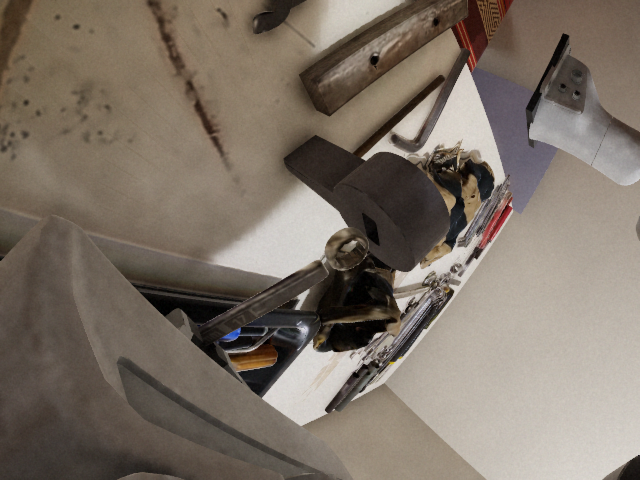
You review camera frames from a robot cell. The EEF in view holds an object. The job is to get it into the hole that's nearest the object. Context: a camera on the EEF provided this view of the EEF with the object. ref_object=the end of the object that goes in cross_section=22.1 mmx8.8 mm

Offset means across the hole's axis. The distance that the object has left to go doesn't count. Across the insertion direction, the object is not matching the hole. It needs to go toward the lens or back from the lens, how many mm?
Back from the lens, 5.5 mm.

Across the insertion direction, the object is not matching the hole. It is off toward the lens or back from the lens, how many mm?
Toward the lens, 5.5 mm.

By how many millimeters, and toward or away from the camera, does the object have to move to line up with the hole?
5.5 mm away from the camera.

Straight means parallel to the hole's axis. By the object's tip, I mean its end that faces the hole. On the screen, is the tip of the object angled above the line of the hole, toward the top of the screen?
No

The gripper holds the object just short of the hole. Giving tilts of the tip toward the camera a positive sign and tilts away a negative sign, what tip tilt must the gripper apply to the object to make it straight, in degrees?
-8.1°

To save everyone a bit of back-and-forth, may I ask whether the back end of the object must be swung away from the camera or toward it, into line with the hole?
Toward

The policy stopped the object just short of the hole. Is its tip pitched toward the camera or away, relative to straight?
Its tip is pitched toward the camera.
